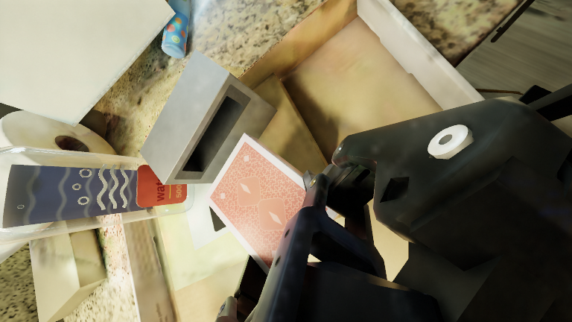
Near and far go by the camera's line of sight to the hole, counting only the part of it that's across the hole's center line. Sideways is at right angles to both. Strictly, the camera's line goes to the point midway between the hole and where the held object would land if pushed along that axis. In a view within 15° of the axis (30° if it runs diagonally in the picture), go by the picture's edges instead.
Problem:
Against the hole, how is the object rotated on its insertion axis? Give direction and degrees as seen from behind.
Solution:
Clockwise 2°
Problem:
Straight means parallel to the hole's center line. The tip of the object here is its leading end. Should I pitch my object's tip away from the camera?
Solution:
No.
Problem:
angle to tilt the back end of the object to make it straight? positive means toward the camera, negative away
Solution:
-4°
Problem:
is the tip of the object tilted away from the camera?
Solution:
yes
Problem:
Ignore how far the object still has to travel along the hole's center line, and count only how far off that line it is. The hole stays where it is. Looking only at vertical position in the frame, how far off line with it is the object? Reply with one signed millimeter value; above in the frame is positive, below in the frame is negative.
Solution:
-7.8 mm
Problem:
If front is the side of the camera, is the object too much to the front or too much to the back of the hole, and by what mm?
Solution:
Too much to the back, 20.2 mm.
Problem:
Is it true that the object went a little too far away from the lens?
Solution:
Yes
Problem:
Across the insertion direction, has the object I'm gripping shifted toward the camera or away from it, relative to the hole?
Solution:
It has shifted away from the camera.
